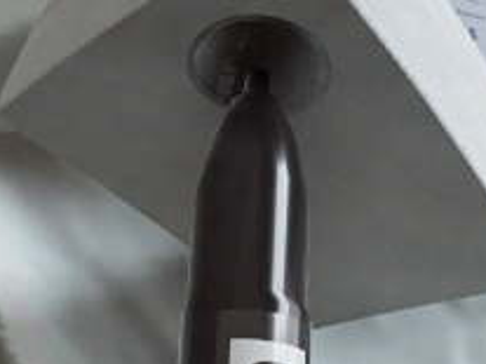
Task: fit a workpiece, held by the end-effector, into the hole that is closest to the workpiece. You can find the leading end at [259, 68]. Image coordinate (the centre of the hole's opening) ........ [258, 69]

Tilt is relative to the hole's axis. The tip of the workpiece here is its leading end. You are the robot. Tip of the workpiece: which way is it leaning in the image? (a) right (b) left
b
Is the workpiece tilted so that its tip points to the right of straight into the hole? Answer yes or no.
no
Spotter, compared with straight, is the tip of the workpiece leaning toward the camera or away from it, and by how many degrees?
Toward the camera, 8°
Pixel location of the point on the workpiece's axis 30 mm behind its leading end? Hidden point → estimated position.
[248, 258]
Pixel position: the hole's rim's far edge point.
[249, 111]
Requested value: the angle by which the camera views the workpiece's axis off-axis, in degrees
49 degrees
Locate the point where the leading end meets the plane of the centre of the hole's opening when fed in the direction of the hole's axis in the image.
[259, 67]
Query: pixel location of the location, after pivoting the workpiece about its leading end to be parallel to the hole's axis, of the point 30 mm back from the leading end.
[223, 238]
